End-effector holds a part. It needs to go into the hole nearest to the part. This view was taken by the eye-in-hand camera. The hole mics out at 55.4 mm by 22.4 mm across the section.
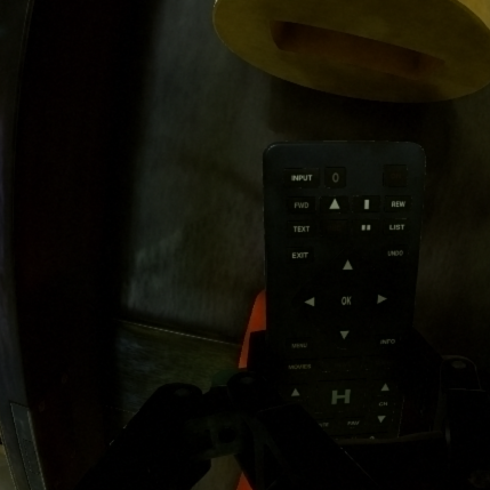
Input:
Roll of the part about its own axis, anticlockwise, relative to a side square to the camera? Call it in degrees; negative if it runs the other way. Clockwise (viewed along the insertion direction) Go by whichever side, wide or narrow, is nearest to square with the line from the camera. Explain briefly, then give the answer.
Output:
Across its leading end, its midline runs from (268, 140) to (412, 142)
Square to the camera, that would run from (269, 140) to (415, 142)
So it's rolled about 10° clockwise
Final answer: -10
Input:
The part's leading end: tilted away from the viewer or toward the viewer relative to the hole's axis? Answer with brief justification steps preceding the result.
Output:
If it were straight, the part would be seen about 76° from end-on
It's seen about 89° from end-on
Its back end leans 89 - 76 = 13° away from the viewer, so its leading end points toward the viewer
Final answer: toward
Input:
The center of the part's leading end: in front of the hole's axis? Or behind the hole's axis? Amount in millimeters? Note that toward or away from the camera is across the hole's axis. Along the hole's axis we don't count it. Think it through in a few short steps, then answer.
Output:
Leading end at (342, 140), hole at (354, 50)
Gap along the axis ≈ 28.6 mm
Pushed straight in, it lands at (355, 62)
Its miss has a component of 11.3 px away from the viewer
Scale that way ≈ 1.24 px/mm
Offset = 11.3 / 1.24 = 9.1 mm
Final answer: behind, 9.1 mm
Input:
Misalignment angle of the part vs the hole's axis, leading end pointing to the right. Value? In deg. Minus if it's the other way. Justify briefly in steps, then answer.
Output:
Leading end at (342, 140)
50 mm back along its center line: (340, 285)
If it were straight, that would be at (314, 289)
The difference has a component of 25.6 px to the right
At about 2.96 px/mm, that's 25.6 / 2.96 = 8.6 mm
Its back end leans asin(8.6 / 50) = 10° that way, so its leading end points to the left
Final answer: -10
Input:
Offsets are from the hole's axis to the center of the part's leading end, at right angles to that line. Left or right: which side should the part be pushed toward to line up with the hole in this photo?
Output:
left
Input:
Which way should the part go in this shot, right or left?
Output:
It should go left.
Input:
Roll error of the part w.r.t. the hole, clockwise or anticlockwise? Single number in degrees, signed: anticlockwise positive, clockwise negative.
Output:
-2
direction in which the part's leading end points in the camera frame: [-0.02, -0.96, -0.28]
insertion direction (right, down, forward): [0.18, -0.98, -0.08]
